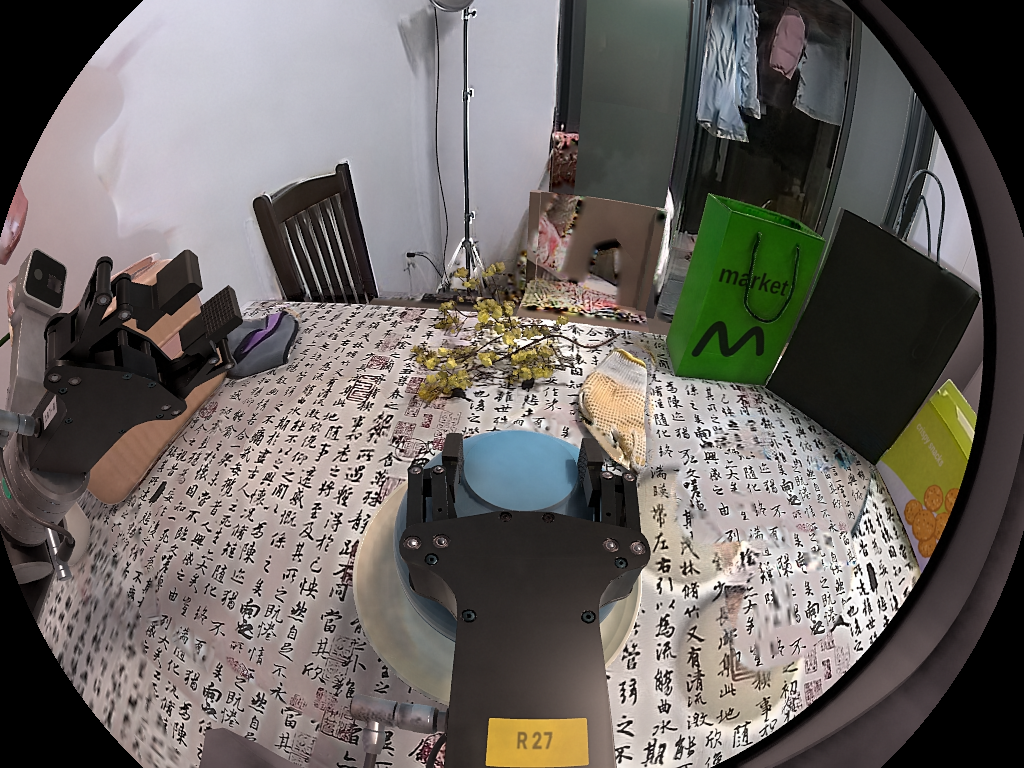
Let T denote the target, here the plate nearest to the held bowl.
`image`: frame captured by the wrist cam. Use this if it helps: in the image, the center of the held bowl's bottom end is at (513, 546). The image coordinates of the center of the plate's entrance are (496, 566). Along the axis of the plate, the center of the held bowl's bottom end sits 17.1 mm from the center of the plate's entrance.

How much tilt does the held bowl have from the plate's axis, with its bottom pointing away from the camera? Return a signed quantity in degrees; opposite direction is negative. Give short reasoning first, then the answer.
If it were straight, the held bowl would be seen about 23° from end-on
It's seen about 33° from end-on
Its tail end leans 33 - 23 = 10° away from the camera, so its bottom points toward the camera
Answer: -10
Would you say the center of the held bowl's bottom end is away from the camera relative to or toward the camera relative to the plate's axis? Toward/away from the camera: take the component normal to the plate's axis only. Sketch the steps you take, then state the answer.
Bottom at (513, 546), plate at (496, 566)
Gap along the axis ≈ 17.1 mm
Pushed straight in, it lands at (512, 555)
Its miss has a component of 11.5 px away from the camera
Scale that way ≈ 1.33 px/mm
Offset = 11.5 / 1.33 = 8.6 mm
Answer: Away
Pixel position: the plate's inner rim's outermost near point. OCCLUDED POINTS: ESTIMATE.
(491, 709)
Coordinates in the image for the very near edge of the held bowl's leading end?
(512, 656)
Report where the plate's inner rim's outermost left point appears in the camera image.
(359, 554)
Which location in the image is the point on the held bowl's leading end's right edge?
(625, 545)
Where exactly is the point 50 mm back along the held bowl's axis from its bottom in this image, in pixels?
(517, 497)
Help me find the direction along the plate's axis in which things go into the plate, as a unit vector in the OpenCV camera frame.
[-0.03, 0.74, 0.67]
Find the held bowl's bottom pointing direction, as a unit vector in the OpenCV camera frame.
[-0.05, 0.85, 0.52]
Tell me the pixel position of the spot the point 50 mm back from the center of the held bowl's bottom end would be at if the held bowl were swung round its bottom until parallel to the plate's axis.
(515, 511)
